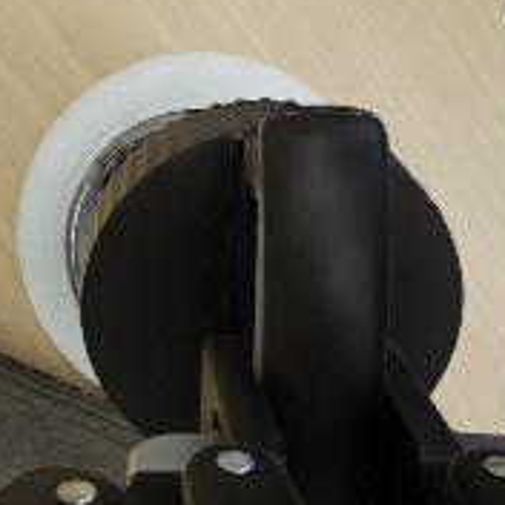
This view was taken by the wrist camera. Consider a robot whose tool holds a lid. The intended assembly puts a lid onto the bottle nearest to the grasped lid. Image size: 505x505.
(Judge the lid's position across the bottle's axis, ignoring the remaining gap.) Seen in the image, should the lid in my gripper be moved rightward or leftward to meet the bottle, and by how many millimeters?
Leftward, 10.6 mm
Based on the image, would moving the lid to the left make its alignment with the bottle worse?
No
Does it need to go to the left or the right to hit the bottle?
left
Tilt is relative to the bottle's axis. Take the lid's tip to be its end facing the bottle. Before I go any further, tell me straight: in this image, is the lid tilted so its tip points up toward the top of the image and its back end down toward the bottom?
Yes
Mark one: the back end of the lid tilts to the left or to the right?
right
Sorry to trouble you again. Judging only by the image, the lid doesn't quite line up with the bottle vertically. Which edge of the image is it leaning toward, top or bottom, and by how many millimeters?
Bottom, 1.1 mm
